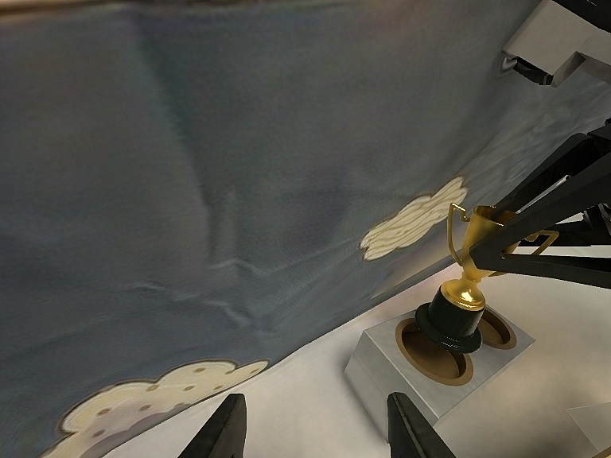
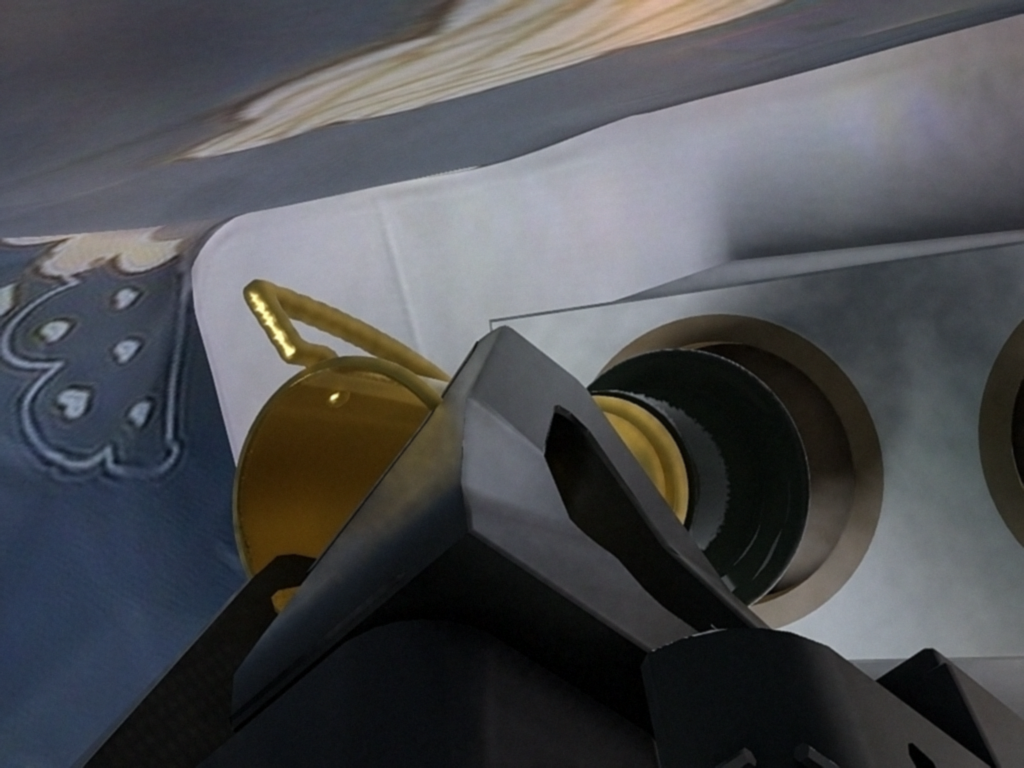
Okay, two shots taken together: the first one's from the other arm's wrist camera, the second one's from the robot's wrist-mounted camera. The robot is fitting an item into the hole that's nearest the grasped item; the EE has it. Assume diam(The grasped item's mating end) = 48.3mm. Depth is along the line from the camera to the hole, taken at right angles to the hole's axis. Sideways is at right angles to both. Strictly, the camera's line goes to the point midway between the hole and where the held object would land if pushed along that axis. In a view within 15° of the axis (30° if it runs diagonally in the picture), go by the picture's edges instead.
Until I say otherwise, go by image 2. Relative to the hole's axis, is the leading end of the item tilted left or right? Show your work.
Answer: Leading end at (673, 486)
50 mm back along its center line: (542, 493)
If it were straight, that would be at (574, 514)
The difference has a component of 33.1 px left
At about 6.78 px/mm, that's 33.1 / 6.78 = 4.9 mm
Its back end leans asin(4.9 / 50) = 6° that way, so its leading end points right
Answer: right
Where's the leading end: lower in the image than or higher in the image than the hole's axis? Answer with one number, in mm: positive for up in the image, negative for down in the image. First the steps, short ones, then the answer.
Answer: Leading end at (673, 486), hole at (716, 474)
Gap along the axis ≈ 26.5 mm
Pushed straight in, it lands at (710, 475)
Its miss has a component of 1.1 px down in the image
Scale that way ≈ 5.11 px/mm
Offset = 1.1 / 5.11 = 0.2 mm
Answer: -0.2
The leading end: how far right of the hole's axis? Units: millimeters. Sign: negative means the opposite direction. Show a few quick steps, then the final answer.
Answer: Leading end at (673, 486), hole at (716, 474)
Gap along the axis ≈ 26.5 mm
Pushed straight in, it lands at (710, 475)
Its miss has a component of 6.2 px left
Scale that way ≈ 5.03 px/mm
Offset = 6.2 / 5.03 = 1.2 mm
Answer: -1.2
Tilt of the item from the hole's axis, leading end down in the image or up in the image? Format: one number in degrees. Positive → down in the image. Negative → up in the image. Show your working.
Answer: Leading end at (673, 486)
50 mm back along its center line: (542, 493)
If it were straight, that would be at (574, 514)
The difference has a component of 19.4 px up in the image
At about 7.26 px/mm, that's 19.4 / 7.26 = 2.7 mm
Its back end leans asin(2.7 / 50) = 3° that way, so its leading end points down in the image
Answer: 3
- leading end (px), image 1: (446, 326)
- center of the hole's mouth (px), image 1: (432, 348)
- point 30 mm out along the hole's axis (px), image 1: (449, 322)
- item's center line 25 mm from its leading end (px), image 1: (458, 302)
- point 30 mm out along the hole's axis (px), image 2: (675, 486)
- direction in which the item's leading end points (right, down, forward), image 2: [0.48, 0.05, 0.87]
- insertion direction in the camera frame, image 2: [0.40, 0.00, 0.92]
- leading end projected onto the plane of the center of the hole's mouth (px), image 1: (432, 348)
